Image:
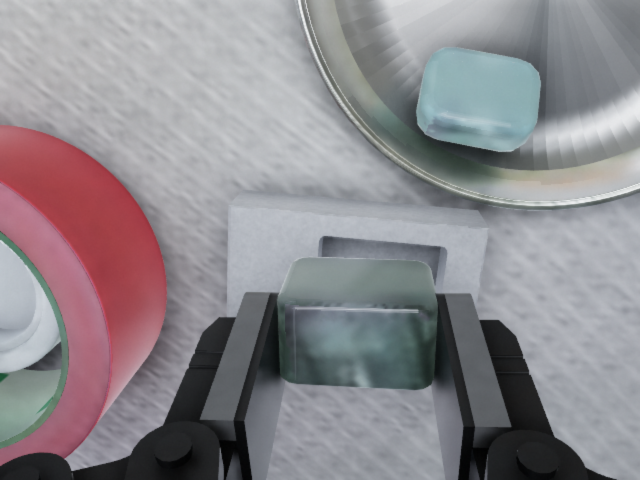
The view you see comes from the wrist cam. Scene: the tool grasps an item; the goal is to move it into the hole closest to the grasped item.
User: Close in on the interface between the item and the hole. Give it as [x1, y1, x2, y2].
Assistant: [220, 130, 530, 440]
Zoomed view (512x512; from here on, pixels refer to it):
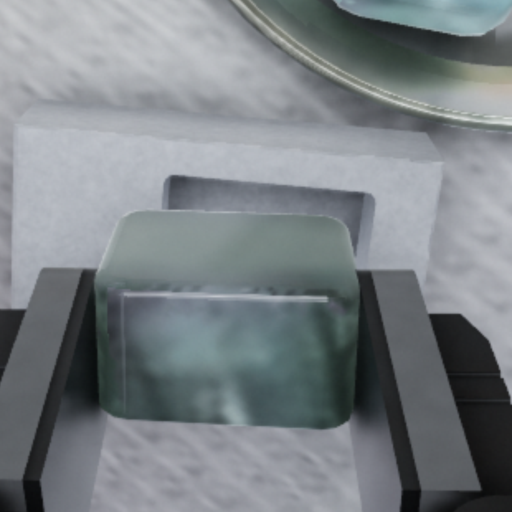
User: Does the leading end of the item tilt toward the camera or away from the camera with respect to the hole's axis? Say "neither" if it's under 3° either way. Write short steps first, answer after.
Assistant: If it were straight, the item would be seen about 23° from end-on
It's seen about 24° from end-on
Its back end leans 24 - 23 = 1° away from the camera, so its leading end points toward the camera
Final answer: neither
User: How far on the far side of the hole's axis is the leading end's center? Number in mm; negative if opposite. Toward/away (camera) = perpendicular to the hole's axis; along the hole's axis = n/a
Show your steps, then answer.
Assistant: Leading end at [231, 270], hole at [263, 248]
Gap along the axis ≈ 34.8 mm
Pushed straight in, it lands at [237, 191]
Its miss has a component of 56.2 px toward the camera
Scale that way ≈ 5.37 px/mm
Offset = 56.2 / 5.37 = 10.5 mm
Final answer: -10.5
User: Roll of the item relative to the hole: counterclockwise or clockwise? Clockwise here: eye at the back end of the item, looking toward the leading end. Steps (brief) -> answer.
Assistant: Across its leading end, its midline runs from [128, 266] to [336, 274]
Matched to the hole, that would run from [128, 260] to [335, 280]
So it's rolled about 4° counterclockwise
Final answer: counterclockwise
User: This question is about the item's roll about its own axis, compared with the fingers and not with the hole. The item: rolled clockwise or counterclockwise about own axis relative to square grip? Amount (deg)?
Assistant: clockwise, 1°
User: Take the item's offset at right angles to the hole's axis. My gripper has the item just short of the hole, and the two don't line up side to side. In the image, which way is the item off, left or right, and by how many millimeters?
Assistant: Left, 4.8 mm
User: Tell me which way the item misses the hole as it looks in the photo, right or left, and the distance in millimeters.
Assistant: Left, 4.8 millimeters
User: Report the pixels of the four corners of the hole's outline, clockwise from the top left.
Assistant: [164, 173], [377, 193], [359, 321], [155, 300]
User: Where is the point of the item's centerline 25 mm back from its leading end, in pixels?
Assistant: [223, 360]
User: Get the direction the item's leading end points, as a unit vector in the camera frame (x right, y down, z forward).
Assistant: [0.10, -0.32, 0.94]
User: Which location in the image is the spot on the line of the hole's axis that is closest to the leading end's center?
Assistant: [263, 339]
